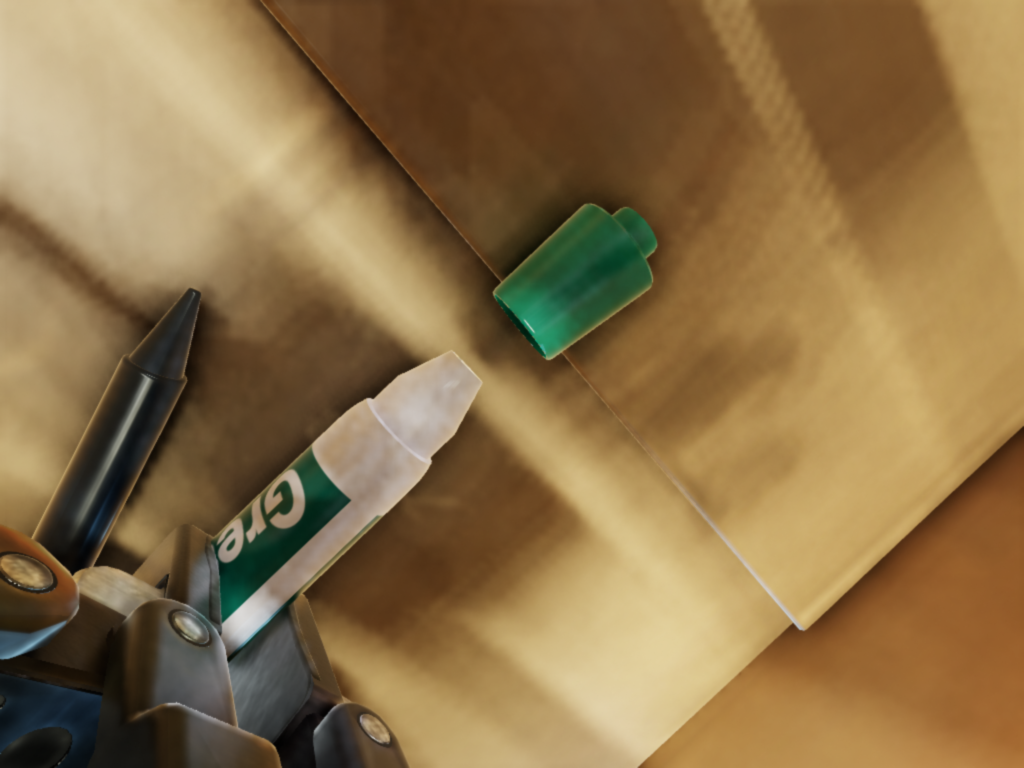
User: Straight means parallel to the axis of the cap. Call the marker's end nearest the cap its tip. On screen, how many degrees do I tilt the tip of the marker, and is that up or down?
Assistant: 4°, down
